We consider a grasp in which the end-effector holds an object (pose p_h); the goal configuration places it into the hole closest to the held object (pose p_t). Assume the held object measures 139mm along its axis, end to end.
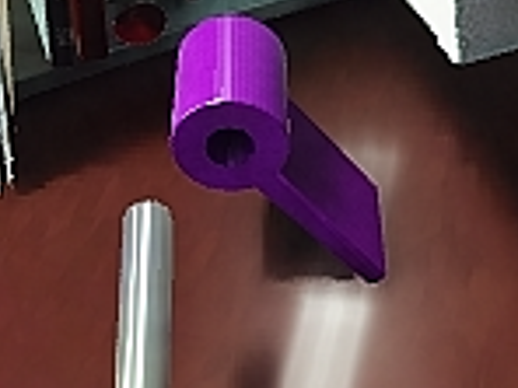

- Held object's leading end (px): [148, 210]
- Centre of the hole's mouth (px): [230, 147]
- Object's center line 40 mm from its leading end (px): [143, 376]
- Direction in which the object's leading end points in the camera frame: [0.05, -0.85, 0.53]
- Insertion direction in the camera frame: [0.10, -0.79, 0.61]
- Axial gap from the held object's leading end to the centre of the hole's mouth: 23 mm
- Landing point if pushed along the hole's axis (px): [156, 140]
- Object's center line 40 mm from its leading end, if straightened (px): [131, 362]
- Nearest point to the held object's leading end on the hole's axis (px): [227, 218]
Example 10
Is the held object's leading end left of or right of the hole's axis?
Left
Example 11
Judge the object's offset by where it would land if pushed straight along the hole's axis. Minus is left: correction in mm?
16 mm
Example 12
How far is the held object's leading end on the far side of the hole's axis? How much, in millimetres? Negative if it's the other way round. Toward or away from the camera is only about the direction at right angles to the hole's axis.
0
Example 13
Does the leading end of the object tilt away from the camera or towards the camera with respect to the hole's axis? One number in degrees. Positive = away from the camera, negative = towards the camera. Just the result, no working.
-6
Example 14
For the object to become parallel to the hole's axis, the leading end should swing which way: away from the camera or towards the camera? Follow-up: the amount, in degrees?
Away, 6°
